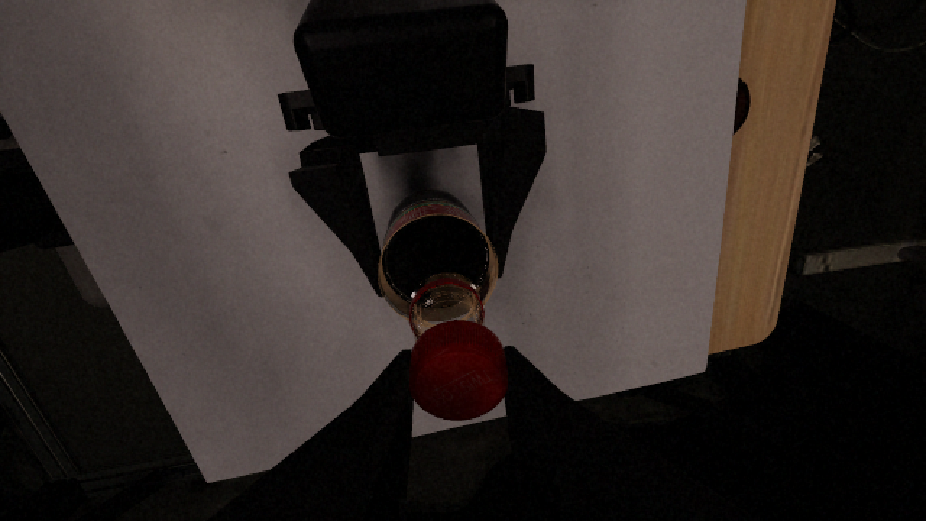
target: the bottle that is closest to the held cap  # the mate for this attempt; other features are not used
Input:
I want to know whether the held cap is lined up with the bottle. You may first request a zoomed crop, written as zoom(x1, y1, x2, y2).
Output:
zoom(340, 260, 530, 450)
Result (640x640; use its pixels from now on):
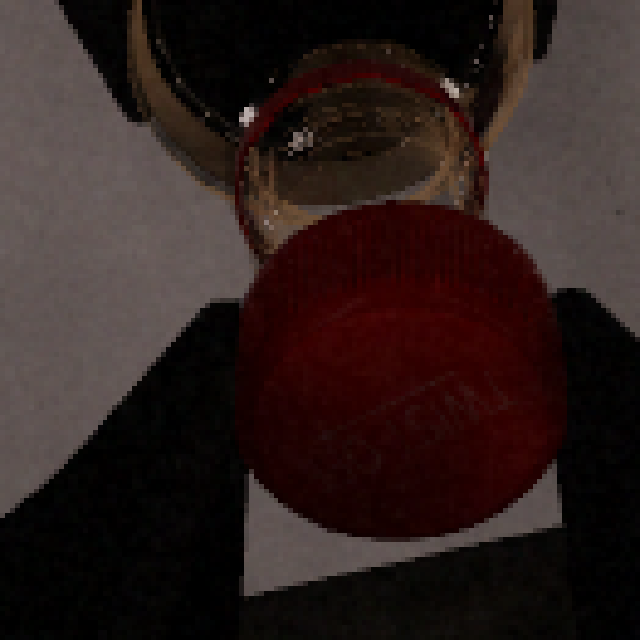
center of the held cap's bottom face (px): [398, 330]
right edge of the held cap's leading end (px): [554, 307]
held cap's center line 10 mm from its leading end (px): [401, 406]
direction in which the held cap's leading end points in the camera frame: [-0.04, -0.41, 0.91]
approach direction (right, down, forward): [-0.13, -0.33, 0.93]
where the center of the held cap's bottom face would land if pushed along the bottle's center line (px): [377, 226]
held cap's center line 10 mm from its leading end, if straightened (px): [412, 397]
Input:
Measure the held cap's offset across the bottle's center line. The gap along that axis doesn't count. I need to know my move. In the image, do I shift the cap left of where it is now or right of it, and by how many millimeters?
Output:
Left of it, 0.9 mm
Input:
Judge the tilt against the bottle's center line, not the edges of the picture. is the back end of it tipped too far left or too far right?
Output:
left
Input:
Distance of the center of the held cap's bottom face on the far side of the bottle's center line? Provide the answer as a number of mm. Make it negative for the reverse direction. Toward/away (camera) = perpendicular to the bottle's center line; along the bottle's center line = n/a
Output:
-1.7
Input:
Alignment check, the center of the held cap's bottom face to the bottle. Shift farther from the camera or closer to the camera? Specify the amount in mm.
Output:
farther, 1.7 mm
